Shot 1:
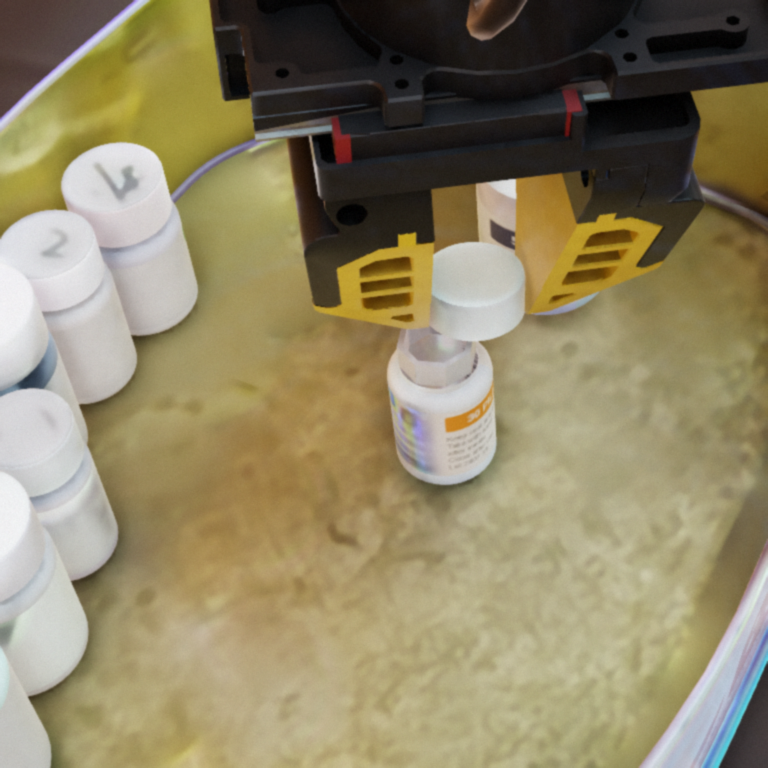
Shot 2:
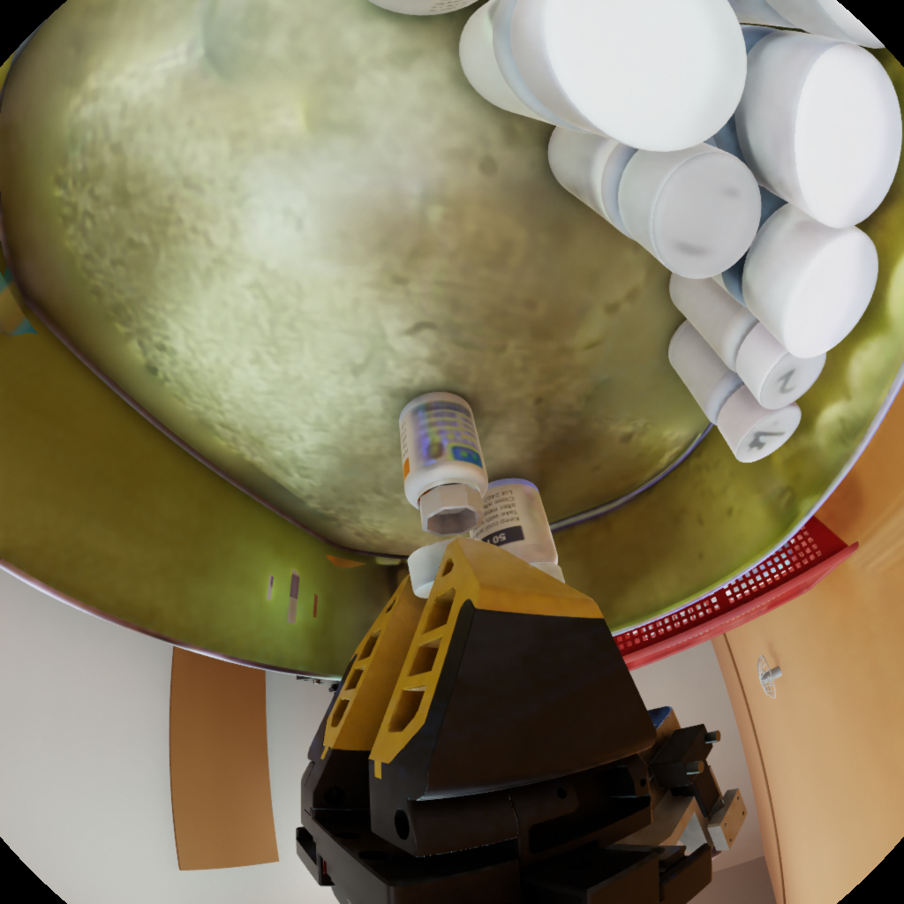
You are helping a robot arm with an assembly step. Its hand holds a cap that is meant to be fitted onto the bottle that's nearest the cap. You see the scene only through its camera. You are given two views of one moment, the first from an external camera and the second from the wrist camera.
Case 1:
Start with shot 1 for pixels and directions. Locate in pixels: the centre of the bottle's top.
(436, 338)
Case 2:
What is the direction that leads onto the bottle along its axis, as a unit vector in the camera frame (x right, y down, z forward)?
[0.09, 0.64, 0.76]
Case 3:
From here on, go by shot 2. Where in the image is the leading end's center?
(446, 552)
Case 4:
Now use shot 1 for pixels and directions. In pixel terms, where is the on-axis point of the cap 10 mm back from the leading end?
(473, 275)
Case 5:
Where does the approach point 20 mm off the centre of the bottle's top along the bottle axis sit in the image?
(431, 279)
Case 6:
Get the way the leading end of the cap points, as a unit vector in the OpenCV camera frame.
[0.05, 0.73, 0.68]
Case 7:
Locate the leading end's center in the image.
(473, 308)
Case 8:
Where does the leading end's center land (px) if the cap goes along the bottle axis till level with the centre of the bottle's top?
(474, 323)
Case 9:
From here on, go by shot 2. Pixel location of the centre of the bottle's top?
(452, 522)
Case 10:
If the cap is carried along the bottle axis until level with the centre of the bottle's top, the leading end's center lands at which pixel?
(444, 538)
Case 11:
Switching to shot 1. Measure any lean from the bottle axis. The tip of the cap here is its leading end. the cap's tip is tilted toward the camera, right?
yes
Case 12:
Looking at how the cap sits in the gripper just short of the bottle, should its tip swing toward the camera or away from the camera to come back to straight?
Its tip should swing 7° away from the camera.
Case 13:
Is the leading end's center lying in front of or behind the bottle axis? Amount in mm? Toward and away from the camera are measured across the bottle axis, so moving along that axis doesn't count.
behind, 3.8 mm
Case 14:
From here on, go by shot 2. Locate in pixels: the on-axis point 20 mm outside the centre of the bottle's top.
(462, 586)
